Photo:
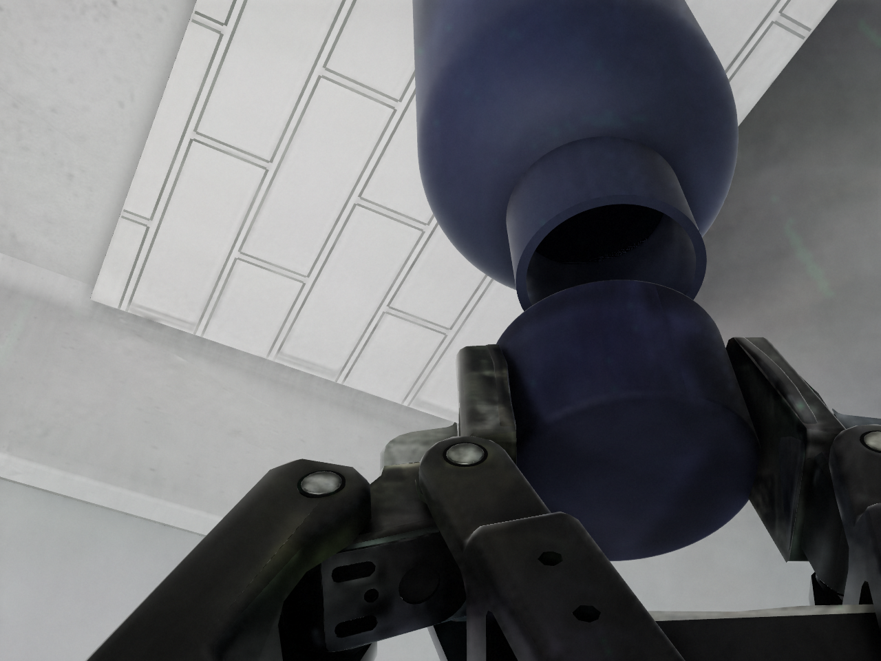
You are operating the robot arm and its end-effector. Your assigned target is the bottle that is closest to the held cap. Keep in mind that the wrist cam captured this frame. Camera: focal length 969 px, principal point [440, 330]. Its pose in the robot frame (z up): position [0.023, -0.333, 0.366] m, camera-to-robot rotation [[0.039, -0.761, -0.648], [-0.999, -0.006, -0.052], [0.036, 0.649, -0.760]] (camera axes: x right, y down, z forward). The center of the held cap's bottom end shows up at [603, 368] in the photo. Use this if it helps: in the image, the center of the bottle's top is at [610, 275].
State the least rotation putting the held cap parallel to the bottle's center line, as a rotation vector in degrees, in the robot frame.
[1, 1, 0]
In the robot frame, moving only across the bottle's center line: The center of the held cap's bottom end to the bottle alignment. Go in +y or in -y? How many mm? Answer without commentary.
-y, 3.5 mm
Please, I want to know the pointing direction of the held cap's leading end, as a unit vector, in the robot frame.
[0.02, -0.01, -1.00]
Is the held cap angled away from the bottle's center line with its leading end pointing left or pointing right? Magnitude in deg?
right, 1.1 degrees
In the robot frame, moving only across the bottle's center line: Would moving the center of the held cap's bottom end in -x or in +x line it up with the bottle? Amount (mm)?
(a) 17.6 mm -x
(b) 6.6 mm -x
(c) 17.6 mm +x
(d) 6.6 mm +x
d
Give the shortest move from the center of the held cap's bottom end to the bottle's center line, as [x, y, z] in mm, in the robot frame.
[6.6, -3.5, 0.0]
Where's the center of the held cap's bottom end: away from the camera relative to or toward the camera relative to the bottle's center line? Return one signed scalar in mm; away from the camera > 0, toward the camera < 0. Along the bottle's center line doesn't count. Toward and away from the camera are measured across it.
5.1
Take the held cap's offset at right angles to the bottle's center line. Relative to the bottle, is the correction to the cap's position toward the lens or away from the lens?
Toward the lens
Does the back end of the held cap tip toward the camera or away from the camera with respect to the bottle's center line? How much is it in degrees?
away, 1.0 degrees
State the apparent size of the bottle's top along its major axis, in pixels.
194 px
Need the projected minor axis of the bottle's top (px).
148 px
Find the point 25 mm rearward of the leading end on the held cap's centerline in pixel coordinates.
[626, 475]
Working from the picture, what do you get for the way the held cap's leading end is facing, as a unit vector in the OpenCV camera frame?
[-0.02, -0.67, 0.75]
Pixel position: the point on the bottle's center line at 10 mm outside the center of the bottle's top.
[619, 308]
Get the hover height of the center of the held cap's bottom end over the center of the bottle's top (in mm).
18.9 mm
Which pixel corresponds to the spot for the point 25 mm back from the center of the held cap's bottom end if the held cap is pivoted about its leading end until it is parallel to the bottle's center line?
[629, 473]
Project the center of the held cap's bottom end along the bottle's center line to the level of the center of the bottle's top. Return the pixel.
[588, 302]
